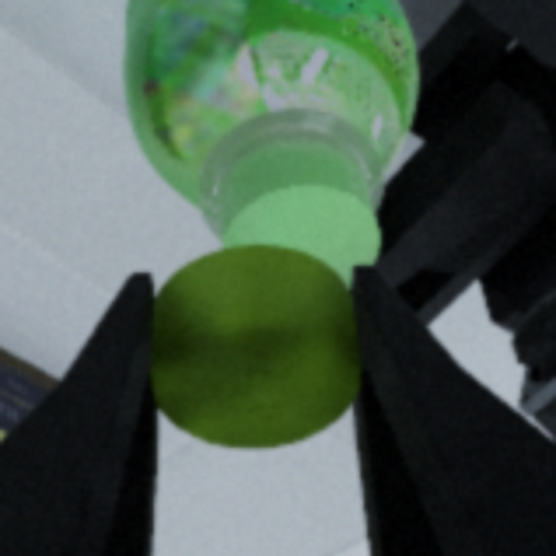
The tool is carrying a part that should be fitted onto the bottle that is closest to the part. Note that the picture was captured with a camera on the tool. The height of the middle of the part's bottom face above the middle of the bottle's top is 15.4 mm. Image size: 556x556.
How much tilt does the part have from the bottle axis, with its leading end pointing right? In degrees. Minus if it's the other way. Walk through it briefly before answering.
Leading end at [252, 320]
10 mm back along its center line: [256, 371]
If it were straight, that would be at [257, 370]
The difference has a component of 1.3 px left
At about 7.08 px/mm, that's 1.3 / 7.08 = 0.2 mm
Its tail end leans asin(0.2 / 10) = 1° that way, so its leading end points right
So: 1
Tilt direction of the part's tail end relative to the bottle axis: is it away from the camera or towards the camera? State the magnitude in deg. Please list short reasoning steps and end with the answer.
If it were straight, the part would be seen about 46° from end-on
It's seen about 47° from end-on
Its tail end leans 47 - 46 = 1° away from the camera, so its leading end points towards the camera
So: 1 deg away
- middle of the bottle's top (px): [301, 249]
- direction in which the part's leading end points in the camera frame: [-0.01, -0.67, 0.74]
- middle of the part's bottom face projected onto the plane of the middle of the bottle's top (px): [246, 251]
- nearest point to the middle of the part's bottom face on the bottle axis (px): [312, 317]
